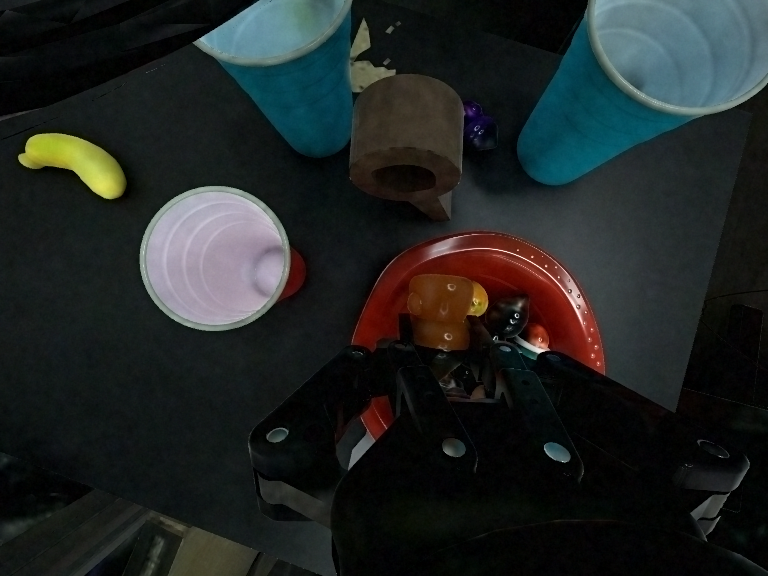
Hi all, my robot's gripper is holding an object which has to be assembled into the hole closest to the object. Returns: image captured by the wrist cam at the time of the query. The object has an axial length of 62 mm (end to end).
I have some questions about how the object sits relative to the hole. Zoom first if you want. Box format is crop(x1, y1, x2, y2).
crop(280, 110, 650, 480)
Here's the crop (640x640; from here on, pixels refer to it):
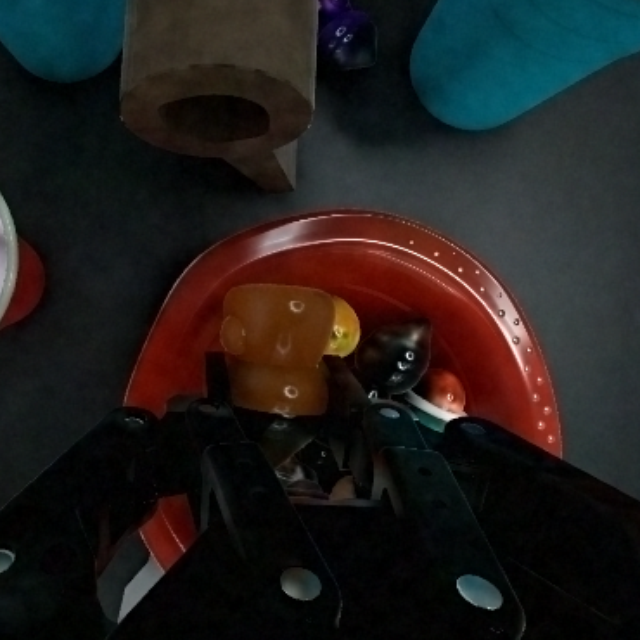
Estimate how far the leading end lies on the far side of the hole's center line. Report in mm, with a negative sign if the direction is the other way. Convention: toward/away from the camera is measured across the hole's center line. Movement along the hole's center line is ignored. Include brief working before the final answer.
Leading end at x=278, y=286, hole at x=214, y=121
Gap along the axis ≈ 58.0 mm
Pushed straight in, it lands at x=285, y=119
Its miss has a component of 1.5 px to the near side
Scale that way ≈ 1.34 px/mm
Offset = 1.5 / 1.34 = 1.1 mm
So: -1.1
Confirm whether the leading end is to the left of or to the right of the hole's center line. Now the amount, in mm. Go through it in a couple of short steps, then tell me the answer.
Leading end at x=278, y=286, hole at x=214, y=121
Gap along the axis ≈ 58.0 mm
Pushed straight in, it lands at x=285, y=119
Its miss has a component of 70.7 px right
Scale that way ≈ 2.88 px/mm
Offset = 70.7 / 2.88 = 24.5 mm
So: right, 24.5 mm
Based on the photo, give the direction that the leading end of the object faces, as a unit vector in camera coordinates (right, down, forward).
[0.06, -1.00, 0.03]
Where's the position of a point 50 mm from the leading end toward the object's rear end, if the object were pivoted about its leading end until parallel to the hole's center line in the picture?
x=271, y=436
